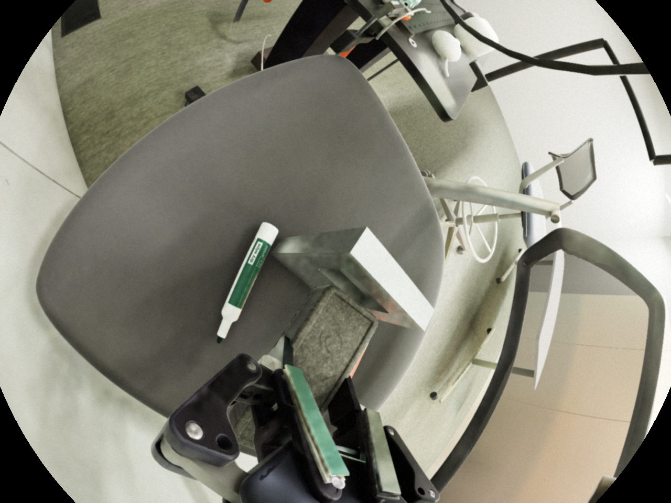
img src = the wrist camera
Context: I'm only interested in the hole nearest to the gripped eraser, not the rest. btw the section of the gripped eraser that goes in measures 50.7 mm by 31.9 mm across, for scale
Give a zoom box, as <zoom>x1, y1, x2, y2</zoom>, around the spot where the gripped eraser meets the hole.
<zoom>250, 240, 410, 400</zoom>
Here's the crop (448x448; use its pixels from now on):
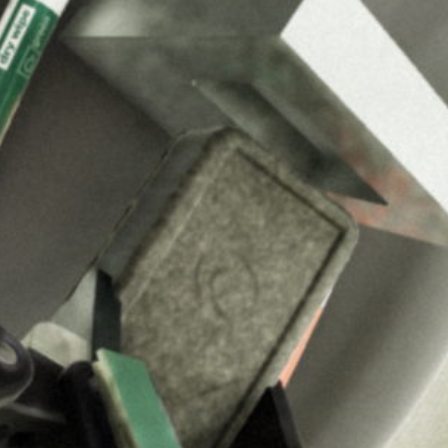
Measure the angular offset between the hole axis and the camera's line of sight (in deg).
74
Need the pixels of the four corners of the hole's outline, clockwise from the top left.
(186, 77), (267, 85), (393, 208), (307, 186)
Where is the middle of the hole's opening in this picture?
(290, 144)
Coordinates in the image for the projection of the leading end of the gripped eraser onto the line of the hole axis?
(274, 170)
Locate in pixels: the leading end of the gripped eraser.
(273, 171)
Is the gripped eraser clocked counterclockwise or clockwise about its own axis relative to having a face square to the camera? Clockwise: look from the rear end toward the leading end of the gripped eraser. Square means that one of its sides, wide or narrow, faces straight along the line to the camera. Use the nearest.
Clockwise
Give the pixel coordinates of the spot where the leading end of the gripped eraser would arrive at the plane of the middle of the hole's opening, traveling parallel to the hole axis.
(289, 145)
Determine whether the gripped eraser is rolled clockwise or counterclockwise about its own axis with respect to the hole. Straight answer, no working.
Counterclockwise
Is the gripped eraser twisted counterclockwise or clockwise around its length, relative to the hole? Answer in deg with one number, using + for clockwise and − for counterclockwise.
-11
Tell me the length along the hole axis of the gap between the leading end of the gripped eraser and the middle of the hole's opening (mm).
8.5
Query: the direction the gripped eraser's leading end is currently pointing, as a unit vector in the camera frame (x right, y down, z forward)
[0.51, -0.77, 0.39]
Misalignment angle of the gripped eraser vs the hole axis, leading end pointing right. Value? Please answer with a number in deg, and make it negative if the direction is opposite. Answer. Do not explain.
-1
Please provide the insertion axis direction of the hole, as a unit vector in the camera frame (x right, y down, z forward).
[0.53, -0.77, 0.36]
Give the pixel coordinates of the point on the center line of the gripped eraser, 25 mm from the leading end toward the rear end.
(225, 251)
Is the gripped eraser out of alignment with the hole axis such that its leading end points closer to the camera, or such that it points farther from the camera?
Farther
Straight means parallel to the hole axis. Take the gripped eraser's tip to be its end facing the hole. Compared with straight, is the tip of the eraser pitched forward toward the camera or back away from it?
The tip is pitched back away from the camera.
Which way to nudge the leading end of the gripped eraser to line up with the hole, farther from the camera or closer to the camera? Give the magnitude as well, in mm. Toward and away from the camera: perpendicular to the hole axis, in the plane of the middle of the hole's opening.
1.5 mm closer
